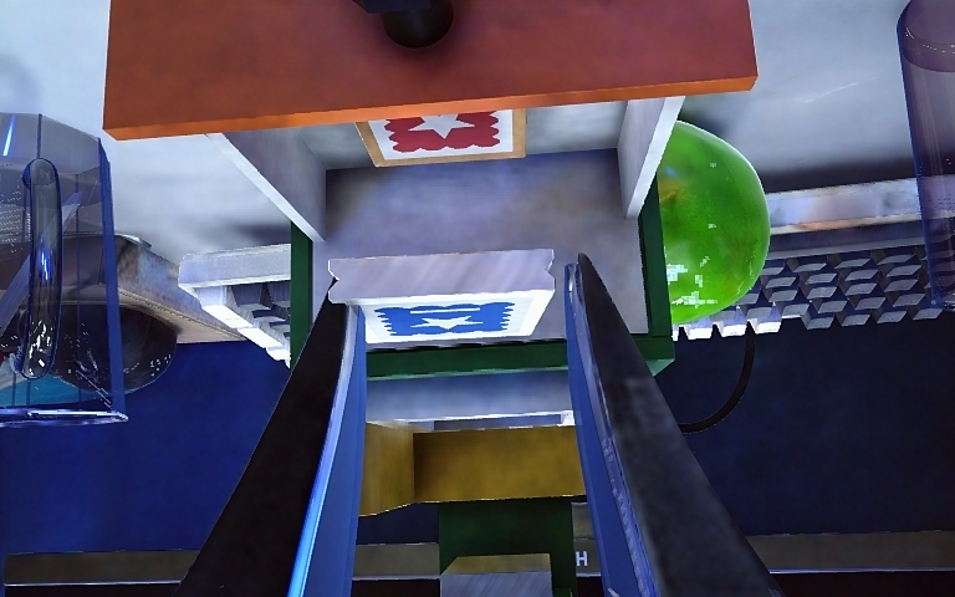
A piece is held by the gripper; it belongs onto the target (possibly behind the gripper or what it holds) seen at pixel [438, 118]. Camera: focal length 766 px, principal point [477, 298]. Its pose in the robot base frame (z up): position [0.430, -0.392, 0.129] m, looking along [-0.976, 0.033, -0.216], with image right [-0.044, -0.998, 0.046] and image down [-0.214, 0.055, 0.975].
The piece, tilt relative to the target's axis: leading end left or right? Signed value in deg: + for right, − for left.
-0.4

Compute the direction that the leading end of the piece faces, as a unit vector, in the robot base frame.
[0.02, 0.01, -1.00]

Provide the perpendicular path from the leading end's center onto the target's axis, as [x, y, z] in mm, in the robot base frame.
[-4.8, 0.4, 0.0]

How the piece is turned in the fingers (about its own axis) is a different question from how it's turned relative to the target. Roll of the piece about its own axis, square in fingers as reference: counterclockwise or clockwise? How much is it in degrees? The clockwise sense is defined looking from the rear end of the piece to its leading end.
Clockwise, 1.4 deg

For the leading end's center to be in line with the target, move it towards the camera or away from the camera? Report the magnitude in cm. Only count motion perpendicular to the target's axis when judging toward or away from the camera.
Away, 0.48 cm

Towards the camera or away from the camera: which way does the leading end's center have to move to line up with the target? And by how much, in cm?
Away, 0.48 cm

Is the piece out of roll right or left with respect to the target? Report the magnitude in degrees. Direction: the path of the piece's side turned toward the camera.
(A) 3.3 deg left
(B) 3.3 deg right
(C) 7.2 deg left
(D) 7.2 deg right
B

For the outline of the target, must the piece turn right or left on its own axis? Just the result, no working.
Left

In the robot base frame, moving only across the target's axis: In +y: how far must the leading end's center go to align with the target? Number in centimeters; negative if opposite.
0.04

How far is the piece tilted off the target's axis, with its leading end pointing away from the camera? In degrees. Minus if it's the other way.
-1.2
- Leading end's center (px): [445, 285]
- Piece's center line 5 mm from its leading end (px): [446, 314]
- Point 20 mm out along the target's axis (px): [442, 224]
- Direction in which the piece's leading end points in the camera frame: [-0.05, -0.98, 0.20]
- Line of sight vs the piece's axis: 77.6 deg
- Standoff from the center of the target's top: 3.22 cm
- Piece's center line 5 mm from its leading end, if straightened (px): [446, 314]
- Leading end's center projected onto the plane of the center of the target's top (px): [438, 106]
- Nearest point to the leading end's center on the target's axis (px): [445, 291]
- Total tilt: 1.3 deg
